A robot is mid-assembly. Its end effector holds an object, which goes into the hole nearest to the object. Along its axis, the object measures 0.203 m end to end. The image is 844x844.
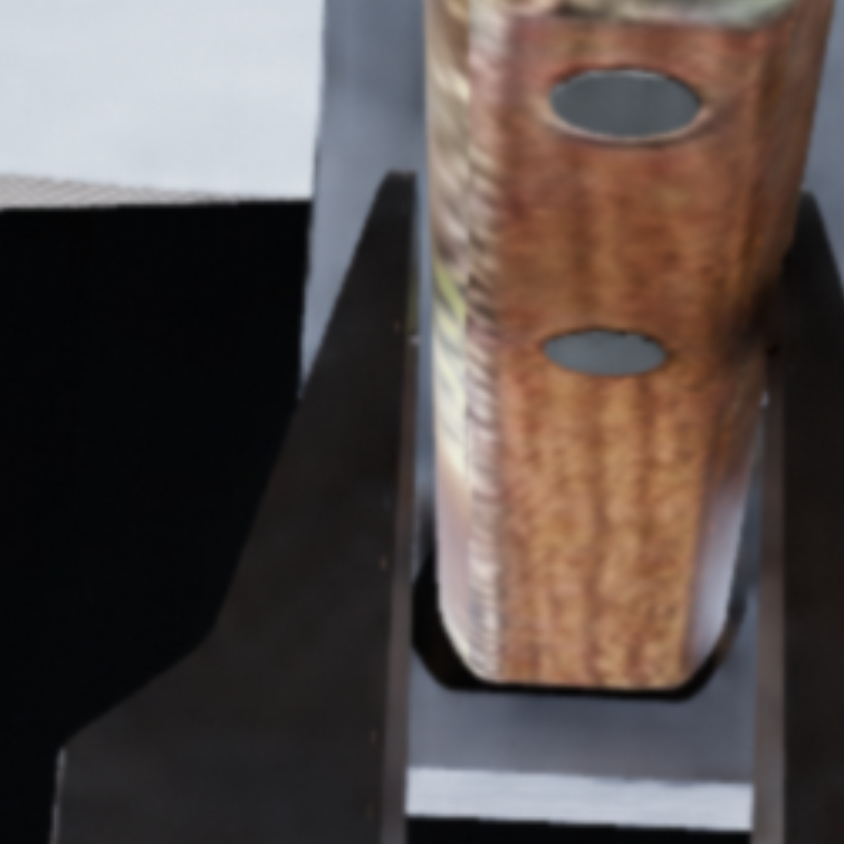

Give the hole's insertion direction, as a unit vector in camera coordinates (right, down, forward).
[-0.07, 0.13, 0.99]

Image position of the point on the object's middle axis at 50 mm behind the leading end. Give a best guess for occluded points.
(603, 348)

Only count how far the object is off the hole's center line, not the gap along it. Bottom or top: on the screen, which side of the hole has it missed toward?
bottom

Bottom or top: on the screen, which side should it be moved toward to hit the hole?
top

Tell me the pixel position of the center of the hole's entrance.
(571, 573)

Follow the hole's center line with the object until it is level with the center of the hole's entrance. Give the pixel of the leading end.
(580, 611)

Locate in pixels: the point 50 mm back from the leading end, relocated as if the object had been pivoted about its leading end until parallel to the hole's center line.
(616, 455)

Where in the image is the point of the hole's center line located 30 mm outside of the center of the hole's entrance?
(588, 488)

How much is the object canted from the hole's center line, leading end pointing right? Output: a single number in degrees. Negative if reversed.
1

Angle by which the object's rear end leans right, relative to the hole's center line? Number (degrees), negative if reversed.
-1

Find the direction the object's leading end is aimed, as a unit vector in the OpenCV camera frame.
[-0.05, 0.24, 0.97]

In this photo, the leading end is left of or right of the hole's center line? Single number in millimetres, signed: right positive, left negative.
1

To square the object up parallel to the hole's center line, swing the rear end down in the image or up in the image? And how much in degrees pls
down, 7 degrees

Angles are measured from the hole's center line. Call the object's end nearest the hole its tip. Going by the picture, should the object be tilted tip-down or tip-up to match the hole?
tip-up

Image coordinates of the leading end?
(581, 607)

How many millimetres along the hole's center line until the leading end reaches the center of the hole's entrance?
Can't tell exactly from nearly end-on: probably 0 to 10 mm. A look from the side would settle it.

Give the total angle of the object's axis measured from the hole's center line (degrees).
7 degrees
